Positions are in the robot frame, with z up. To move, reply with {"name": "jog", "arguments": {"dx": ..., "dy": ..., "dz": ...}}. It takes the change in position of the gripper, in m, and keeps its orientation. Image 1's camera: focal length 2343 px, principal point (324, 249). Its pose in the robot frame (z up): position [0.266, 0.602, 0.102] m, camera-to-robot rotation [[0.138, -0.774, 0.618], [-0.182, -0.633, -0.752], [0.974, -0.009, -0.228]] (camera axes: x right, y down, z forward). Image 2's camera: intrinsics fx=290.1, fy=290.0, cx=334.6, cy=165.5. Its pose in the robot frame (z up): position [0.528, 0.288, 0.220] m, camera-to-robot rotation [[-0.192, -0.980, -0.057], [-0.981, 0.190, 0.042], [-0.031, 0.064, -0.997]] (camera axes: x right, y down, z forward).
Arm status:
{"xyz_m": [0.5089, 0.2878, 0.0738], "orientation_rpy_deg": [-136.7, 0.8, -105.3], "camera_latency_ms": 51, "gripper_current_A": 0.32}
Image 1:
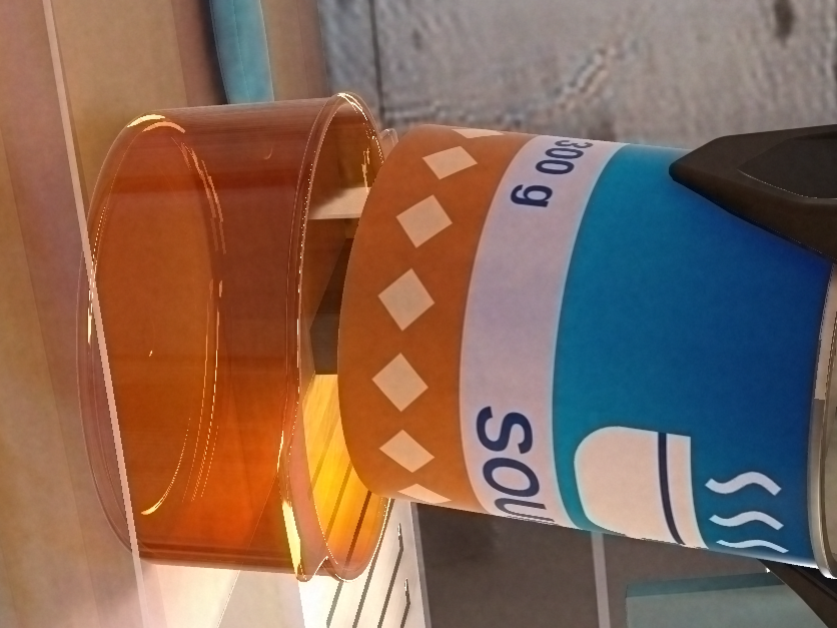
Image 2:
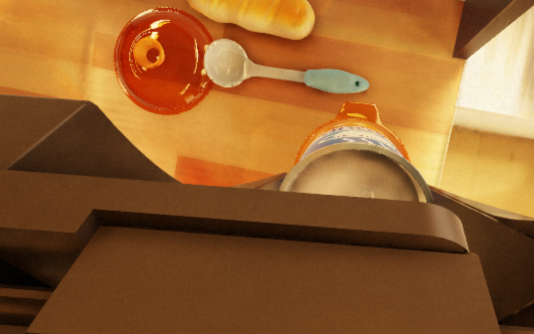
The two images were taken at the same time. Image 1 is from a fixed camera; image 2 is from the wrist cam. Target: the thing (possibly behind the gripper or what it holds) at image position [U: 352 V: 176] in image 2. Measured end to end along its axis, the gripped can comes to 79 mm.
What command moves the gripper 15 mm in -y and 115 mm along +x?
{"name": "jog", "arguments": {"dx": 0.1150, "dy": -0.0150, "dz": 0.0000}}
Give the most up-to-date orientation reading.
[-136.7, 0.8, -105.3]
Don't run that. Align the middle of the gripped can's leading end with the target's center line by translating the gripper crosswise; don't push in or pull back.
{"name": "jog", "arguments": {"dx": -0.0055, "dy": 0.0000, "dz": 0.0000}}
